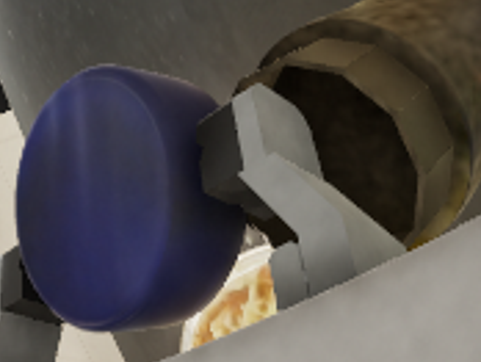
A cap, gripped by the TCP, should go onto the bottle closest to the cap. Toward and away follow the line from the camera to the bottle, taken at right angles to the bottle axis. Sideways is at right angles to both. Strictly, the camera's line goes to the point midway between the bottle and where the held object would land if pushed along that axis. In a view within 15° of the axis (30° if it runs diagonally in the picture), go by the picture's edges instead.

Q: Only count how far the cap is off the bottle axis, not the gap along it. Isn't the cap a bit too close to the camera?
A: No

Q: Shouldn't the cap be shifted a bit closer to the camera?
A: Yes

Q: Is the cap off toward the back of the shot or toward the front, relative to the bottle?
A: Toward the back

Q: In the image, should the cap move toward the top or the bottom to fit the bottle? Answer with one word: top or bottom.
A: bottom

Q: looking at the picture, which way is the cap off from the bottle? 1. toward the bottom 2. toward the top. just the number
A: 2

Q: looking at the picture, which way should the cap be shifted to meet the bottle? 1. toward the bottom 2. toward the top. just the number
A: 1

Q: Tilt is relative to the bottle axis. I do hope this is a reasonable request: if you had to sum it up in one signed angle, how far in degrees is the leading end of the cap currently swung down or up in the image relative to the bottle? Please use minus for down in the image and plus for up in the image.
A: -24°

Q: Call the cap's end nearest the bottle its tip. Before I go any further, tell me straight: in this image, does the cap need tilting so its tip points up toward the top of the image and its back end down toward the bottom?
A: Yes

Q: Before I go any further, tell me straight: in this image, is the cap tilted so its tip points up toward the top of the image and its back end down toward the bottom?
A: No
